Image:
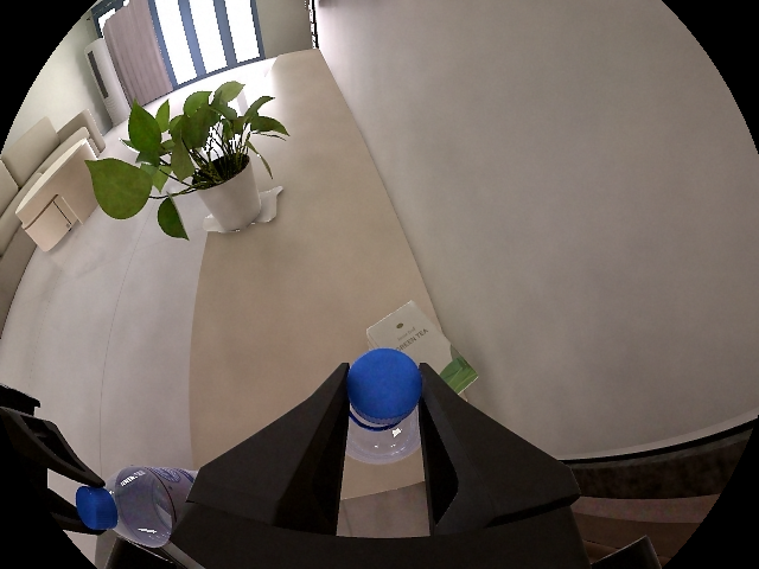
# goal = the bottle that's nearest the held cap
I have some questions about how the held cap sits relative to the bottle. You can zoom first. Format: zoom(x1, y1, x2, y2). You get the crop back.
zoom(300, 330, 450, 480)
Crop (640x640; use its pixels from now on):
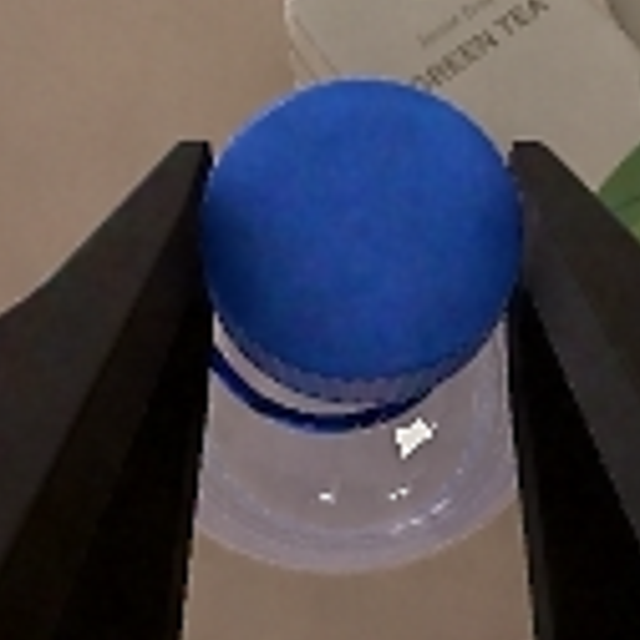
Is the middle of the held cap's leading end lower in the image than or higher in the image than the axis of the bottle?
Higher
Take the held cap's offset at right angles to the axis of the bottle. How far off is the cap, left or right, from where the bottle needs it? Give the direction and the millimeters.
3.0 mm right
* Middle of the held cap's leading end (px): (359, 257)
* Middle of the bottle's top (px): (329, 281)
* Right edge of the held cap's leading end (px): (512, 254)
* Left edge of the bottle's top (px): (199, 279)
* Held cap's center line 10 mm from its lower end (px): (361, 229)
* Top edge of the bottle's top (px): (329, 160)
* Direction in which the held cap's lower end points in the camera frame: [0.00, 0.59, 0.80]
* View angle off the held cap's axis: 15°
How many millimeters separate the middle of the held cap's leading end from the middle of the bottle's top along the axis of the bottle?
Can't tell exactly from nearly end-on: roughly 0 to 12 mm. A side view would settle it.
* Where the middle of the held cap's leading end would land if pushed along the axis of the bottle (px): (359, 265)
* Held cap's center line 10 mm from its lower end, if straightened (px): (360, 235)
